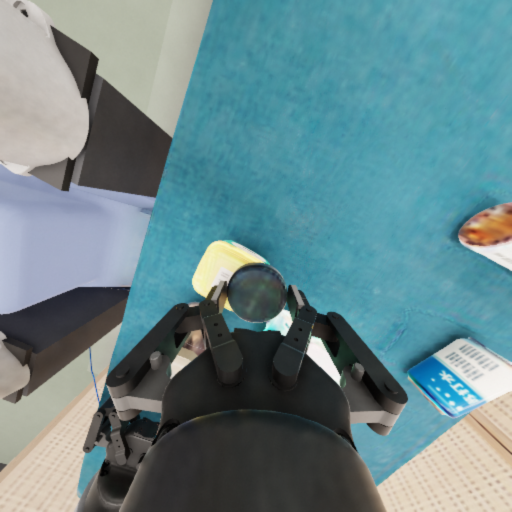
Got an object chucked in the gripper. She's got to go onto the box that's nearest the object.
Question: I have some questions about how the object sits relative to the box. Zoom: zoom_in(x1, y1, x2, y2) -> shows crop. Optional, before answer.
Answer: zoom_in(140, 160, 370, 390)
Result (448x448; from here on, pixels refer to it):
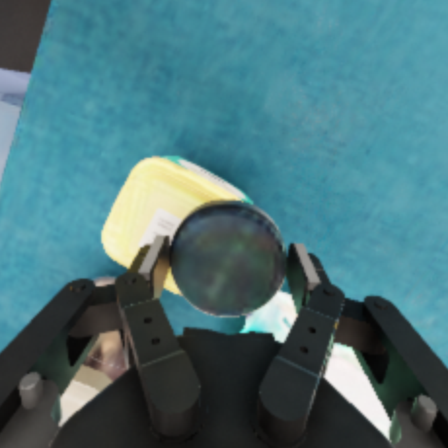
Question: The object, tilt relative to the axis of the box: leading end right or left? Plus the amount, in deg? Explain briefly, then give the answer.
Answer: Leading end at (227, 254)
10 mm back along its center line: (227, 262)
If it were straight, that would be at (226, 262)
The difference has a component of 0.1 px right
At about 1.8 px/mm, that's 0.1 / 1.8 = 0.1 mm
Its back end leans asin(0.1 / 10) = 1° that way, so its leading end points left
So: Left, 1°
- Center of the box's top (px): (181, 241)
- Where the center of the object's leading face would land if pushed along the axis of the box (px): (227, 252)
